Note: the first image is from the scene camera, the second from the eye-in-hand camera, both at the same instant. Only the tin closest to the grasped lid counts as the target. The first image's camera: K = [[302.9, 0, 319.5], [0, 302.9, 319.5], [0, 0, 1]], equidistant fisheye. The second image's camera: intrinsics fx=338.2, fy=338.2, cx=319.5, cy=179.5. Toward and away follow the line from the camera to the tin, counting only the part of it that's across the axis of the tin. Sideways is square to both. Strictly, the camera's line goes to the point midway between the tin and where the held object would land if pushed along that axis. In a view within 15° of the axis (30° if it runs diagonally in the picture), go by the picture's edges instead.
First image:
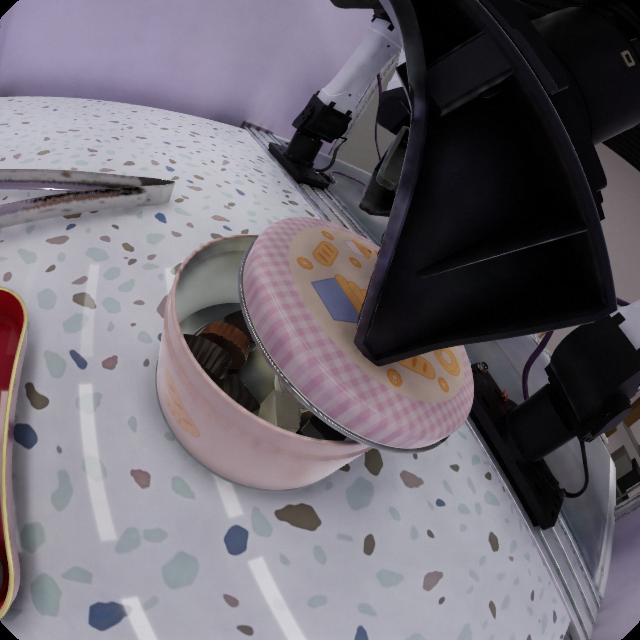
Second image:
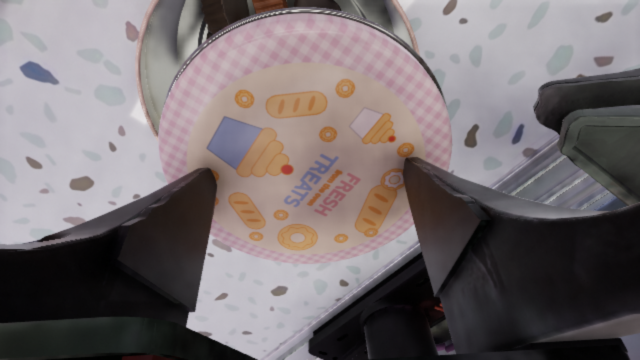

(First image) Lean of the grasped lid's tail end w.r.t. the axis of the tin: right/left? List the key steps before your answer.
Leading end at (368, 322)
10 mm back along its center line: (380, 309)
If it were straight, that would be at (379, 308)
The difference has a component of 1.6 px right
At about 2.04 px/mm, that's 1.6 / 2.04 = 0.8 mm
Its tail end leans asin(0.8 / 10) = 5° that way, so its leading end points left
=> right

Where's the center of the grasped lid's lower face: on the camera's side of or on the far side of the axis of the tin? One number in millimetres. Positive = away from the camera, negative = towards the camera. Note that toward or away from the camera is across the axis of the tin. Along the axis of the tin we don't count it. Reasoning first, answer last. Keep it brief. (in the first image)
The first image: leading end at (368, 322), tin at (311, 314)
The second image: leading end at (307, 159), tin at (282, 105)
Let g be the gap along the axis, d the offset away from the first image's camera, and s the offset to the right in the first image
s ≈ 24.7 mm
In the first image it looks 12.4 mm out along the axis: 0.81 g + 0.58 d - 0.06 s = 12.4
In the second image it looks 17.0 mm across the axis (right is positive): 0.99 d + 0.17 s = 17.0
Solving: g = 7.9 mm, d = 12.9 mm
=> 12.9

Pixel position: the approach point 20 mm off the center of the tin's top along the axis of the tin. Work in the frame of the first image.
(332, 283)

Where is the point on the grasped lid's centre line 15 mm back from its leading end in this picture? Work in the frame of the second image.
(307, 177)

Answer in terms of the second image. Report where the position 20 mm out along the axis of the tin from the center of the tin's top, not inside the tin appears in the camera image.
(279, 122)

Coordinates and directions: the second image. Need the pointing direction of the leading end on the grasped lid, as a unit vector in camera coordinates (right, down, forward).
[-0.03, -0.62, 0.78]

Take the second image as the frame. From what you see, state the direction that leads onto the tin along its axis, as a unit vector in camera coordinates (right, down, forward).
[-0.03, -0.56, 0.83]

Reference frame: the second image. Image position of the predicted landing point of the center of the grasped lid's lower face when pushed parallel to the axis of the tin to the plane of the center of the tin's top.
(307, 151)

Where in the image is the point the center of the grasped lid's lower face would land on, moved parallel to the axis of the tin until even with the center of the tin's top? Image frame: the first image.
(360, 331)

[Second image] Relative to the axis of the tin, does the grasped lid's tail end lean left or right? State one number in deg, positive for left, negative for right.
-1

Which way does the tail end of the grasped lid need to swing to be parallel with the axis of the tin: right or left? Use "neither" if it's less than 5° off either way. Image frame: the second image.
neither

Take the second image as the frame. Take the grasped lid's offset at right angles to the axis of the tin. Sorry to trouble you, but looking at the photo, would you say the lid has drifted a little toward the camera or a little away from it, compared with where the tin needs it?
away

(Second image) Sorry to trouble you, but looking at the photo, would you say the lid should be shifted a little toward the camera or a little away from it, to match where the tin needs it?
toward
